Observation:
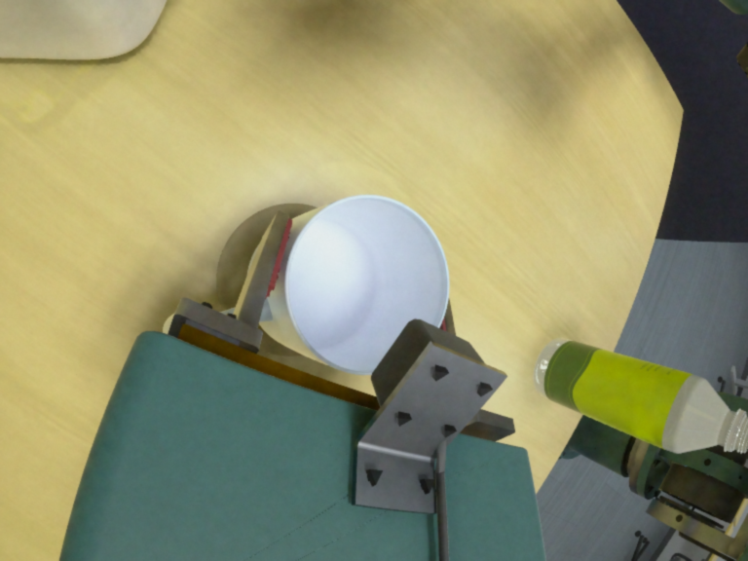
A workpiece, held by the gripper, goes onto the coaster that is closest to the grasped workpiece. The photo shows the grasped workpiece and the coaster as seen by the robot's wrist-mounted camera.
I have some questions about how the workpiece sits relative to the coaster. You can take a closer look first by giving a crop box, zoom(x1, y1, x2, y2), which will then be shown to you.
zoom(130, 100, 470, 440)
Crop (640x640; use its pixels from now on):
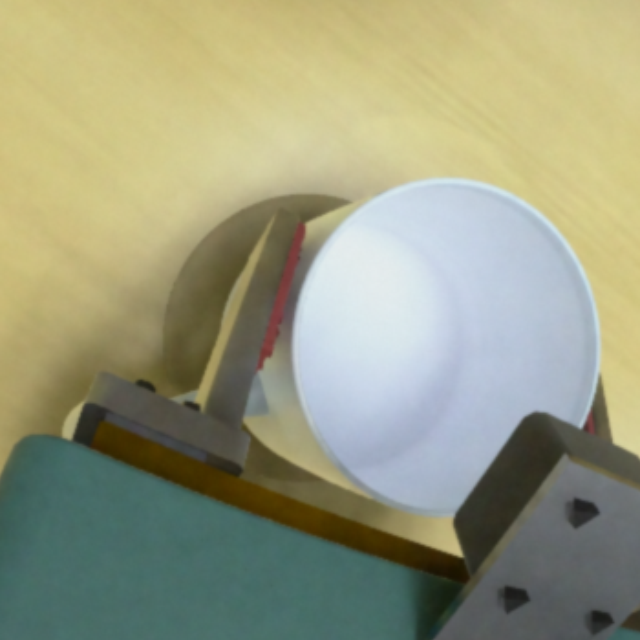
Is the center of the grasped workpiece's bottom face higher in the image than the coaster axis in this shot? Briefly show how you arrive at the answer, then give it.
Leading end at (344, 346), coaster at (309, 340)
Gap along the axis ≈ 6.9 mm
Pushed straight on, it lands at (340, 344)
Its miss has a component of 5.0 px toward the bottom of the picture
Scale that way ≈ 2.87 px/mm
Offset = 5.0 / 2.87 = 1.7 mm
Final answer: No
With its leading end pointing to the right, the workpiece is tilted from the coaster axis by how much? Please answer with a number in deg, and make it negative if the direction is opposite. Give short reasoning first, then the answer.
Leading end at (344, 346)
50 mm back along its center line: (395, 346)
If it were straight, that would be at (386, 365)
The difference has a component of 9.6 px to the right
At about 3.47 px/mm, that's 9.6 / 3.47 = 2.8 mm
Its rear end leans asin(2.8 / 50) = 3° that way, so its leading end points to the left
Final answer: -3
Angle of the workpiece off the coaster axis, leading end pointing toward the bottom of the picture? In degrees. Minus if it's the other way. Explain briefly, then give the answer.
Leading end at (344, 346)
50 mm back along its center line: (395, 346)
If it were straight, that would be at (386, 365)
The difference has a component of 17.9 px toward the top of the picture
At about 3.61 px/mm, that's 17.9 / 3.61 = 5.0 mm
Its rear end leans asin(5.0 / 50) = 6° that way, so its leading end points toward the bottom of the picture
Final answer: 6
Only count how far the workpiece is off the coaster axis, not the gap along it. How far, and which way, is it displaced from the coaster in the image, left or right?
11.2 mm right
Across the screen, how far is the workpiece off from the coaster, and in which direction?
11.2 mm to the right
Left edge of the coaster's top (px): (162, 346)
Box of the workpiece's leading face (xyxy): [219, 220, 458, 471]
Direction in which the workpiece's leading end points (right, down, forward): [-0.43, 0.00, 0.90]
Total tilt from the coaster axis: 7 degrees
